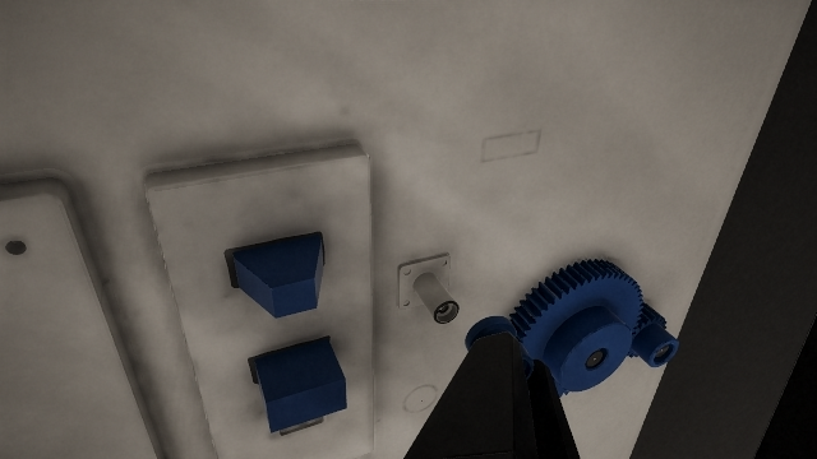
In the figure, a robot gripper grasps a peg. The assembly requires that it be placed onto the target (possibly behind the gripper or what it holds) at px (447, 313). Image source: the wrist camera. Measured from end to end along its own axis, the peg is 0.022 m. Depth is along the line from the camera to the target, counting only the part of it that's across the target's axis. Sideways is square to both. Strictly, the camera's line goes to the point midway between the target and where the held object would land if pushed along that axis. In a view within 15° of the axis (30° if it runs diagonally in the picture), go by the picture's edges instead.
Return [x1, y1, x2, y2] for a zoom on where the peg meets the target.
[390, 260, 520, 390]
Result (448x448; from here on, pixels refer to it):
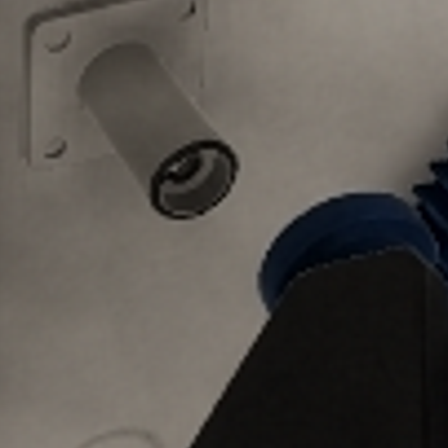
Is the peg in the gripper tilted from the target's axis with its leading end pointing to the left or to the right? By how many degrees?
Right, 7°
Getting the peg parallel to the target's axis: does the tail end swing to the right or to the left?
Right
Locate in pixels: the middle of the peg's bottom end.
(339, 256)
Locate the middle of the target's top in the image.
(196, 183)
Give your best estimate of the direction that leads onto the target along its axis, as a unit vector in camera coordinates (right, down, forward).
[-0.40, -0.50, 0.77]
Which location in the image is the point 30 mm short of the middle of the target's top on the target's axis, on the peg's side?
(386, 436)
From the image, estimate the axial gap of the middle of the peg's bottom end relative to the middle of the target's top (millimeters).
14 mm
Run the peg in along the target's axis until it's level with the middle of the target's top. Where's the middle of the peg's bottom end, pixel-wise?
(256, 153)
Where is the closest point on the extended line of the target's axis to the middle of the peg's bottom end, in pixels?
(275, 288)
